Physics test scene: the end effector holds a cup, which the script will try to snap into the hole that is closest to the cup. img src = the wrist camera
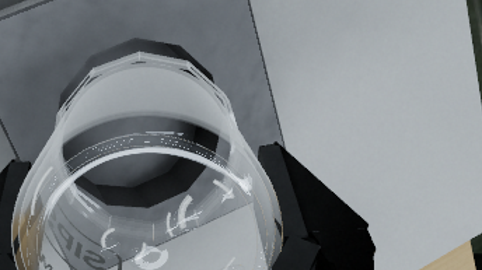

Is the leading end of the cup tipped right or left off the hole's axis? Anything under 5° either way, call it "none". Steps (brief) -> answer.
Leading end at (146, 143)
50 mm back along its center line: (146, 185)
If it were straight, that would be at (187, 182)
The difference has a component of 38.7 px left
At about 2.81 px/mm, that's 38.7 / 2.81 = 13.8 mm
Its back end leans asin(13.8 / 50) = 16° that way, so its leading end points right
So: Right
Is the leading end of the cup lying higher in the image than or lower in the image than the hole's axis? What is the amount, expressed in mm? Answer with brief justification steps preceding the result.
Leading end at (146, 143), hole at (142, 127)
Gap along the axis ≈ 10.8 mm
Pushed straight in, it lands at (140, 136)
Its miss has a component of 8.7 px toward the bottom of the picture
Scale that way ≈ 2.19 px/mm
Offset = 8.7 / 2.19 = 4.0 mm
So: Lower, 4.0 mm
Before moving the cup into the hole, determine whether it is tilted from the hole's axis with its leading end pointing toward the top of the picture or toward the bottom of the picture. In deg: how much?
Up, 1°
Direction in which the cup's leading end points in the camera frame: [0.00, -0.35, 0.94]
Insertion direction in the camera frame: [-0.28, -0.33, 0.90]
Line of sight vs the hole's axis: 21°
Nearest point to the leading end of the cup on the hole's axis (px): (149, 134)
